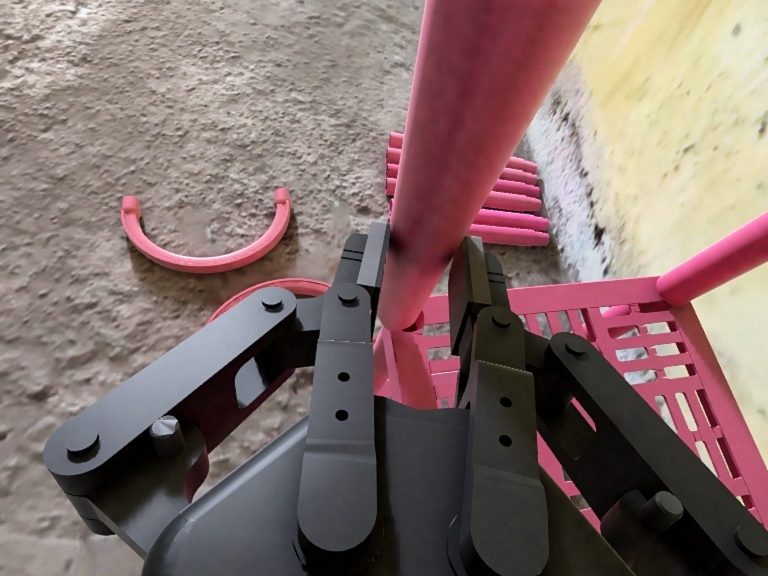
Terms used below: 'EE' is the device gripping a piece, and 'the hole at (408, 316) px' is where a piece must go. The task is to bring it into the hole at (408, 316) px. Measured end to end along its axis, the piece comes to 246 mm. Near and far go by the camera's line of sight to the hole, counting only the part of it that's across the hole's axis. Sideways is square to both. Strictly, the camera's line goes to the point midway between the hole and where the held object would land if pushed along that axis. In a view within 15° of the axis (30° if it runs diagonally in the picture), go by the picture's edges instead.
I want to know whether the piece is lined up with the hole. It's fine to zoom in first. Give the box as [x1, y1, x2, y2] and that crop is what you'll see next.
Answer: [330, 260, 450, 380]
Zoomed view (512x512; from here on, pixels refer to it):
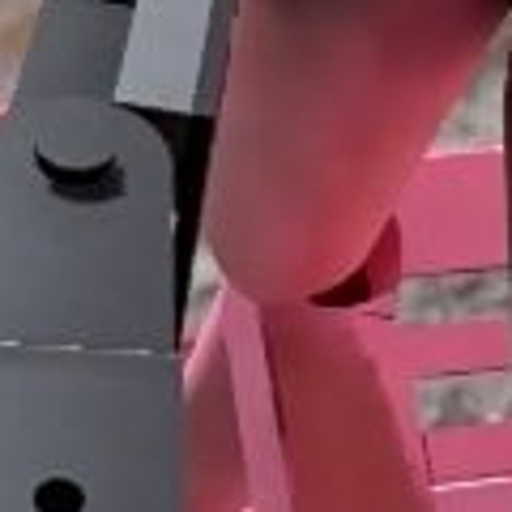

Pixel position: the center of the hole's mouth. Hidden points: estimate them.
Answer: [333, 241]

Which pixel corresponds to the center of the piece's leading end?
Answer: [275, 245]

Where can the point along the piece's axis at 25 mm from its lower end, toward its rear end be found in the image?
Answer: [289, 205]

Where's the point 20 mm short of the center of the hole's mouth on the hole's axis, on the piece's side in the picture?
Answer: [362, 191]

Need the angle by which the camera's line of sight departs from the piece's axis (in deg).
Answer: 13

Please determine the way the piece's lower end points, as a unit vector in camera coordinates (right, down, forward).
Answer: [-0.05, 0.28, 0.96]

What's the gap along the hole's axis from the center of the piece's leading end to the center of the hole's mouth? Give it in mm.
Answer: 4.3 mm

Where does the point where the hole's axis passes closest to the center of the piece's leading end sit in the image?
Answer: [339, 231]

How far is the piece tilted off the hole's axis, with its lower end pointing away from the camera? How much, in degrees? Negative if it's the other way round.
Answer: 10

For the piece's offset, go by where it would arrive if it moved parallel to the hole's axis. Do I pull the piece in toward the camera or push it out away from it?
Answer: Push it out away from the camera, 6.9 mm.

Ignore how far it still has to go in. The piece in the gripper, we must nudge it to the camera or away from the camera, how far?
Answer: Away from the camera, 6.9 mm.

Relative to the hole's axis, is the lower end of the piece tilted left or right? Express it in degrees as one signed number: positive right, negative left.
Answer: 1

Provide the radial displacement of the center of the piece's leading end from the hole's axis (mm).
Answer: 10.1
